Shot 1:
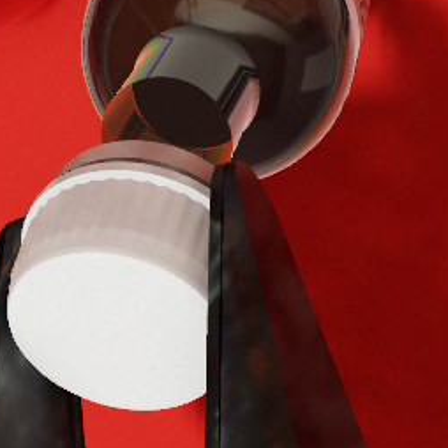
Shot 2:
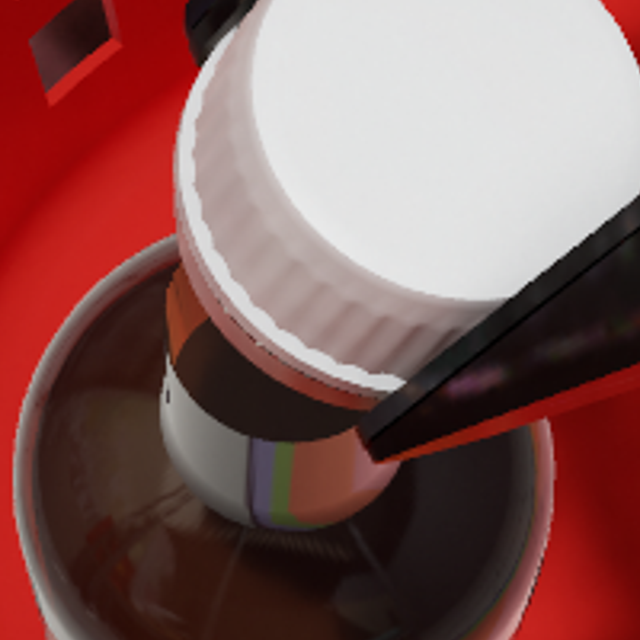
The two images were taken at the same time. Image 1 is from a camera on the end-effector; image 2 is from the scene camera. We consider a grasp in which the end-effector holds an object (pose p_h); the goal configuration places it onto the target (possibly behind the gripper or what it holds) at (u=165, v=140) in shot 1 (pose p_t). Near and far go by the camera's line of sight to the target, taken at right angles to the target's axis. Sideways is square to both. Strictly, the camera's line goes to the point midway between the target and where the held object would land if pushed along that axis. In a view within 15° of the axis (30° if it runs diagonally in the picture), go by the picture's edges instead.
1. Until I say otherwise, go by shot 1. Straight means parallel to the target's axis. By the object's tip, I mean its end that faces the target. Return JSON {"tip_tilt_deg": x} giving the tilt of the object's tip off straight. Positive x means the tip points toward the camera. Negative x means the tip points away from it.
{"tip_tilt_deg": 12.0}

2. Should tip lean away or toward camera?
away

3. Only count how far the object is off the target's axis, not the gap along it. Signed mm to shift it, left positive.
2.6 mm

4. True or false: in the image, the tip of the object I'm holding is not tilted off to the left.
False

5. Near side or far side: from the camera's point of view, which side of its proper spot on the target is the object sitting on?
Far side

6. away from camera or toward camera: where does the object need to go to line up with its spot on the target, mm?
toward camera, 3.0 mm
